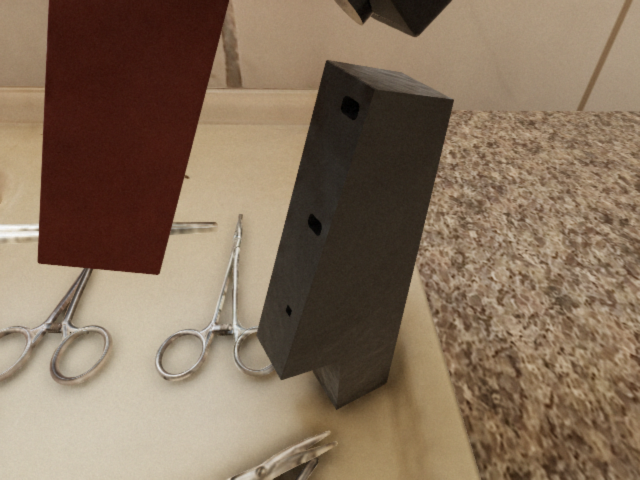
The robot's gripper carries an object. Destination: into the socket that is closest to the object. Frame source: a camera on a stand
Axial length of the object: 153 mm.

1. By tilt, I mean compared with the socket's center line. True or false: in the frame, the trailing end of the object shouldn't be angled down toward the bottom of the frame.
False

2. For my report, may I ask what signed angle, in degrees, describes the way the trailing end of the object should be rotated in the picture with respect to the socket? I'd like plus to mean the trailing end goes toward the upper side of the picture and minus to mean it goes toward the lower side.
-3.3°

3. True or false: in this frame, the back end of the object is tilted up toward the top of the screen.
True

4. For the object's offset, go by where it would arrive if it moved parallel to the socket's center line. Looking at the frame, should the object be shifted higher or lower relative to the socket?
Lower

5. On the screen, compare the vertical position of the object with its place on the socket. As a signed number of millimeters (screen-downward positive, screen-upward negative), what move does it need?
+1.7 mm

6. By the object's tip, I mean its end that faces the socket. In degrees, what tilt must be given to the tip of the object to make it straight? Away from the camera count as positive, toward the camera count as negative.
+14.7°

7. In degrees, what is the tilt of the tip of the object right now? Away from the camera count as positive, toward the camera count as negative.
-14.7°

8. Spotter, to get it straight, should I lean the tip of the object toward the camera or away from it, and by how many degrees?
Away from the camera, 14.7°

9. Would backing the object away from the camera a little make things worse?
No

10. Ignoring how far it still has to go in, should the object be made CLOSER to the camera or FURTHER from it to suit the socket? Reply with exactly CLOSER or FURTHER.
FURTHER

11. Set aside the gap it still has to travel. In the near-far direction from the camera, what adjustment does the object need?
Move it farther from the camera.
